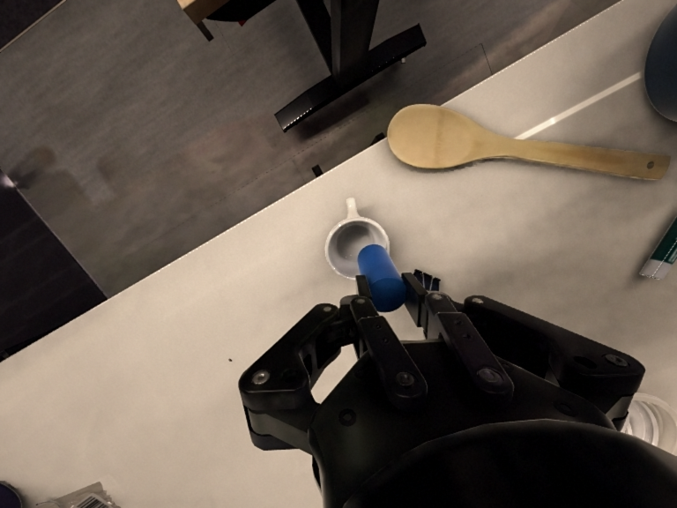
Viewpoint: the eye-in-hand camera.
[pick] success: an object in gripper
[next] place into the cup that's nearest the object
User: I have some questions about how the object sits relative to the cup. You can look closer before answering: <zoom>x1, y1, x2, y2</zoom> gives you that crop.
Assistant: <zoom>270, 160, 440, 330</zoom>
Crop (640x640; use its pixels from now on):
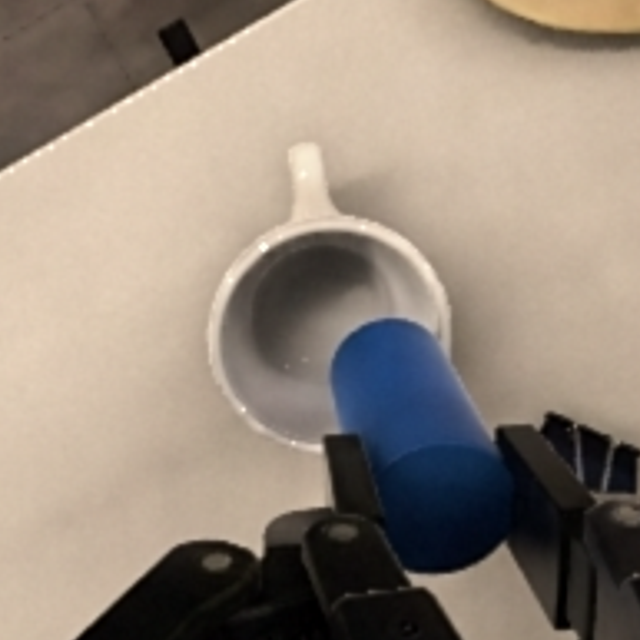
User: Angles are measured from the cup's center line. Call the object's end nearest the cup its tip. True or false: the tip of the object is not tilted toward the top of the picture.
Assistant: False
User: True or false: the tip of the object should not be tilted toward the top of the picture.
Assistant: True
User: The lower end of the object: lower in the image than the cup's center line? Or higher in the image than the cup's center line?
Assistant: Lower
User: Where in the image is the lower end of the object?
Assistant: (388, 372)
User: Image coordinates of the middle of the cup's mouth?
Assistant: (331, 342)
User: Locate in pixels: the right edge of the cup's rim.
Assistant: (442, 342)
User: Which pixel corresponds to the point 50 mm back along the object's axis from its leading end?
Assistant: (427, 480)
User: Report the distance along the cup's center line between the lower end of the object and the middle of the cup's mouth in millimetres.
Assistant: Hard to tell from nearly end-on: roughly 0 to 22 mm. A look from the side would help.
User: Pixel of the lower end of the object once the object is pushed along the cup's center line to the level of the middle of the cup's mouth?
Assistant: (383, 364)
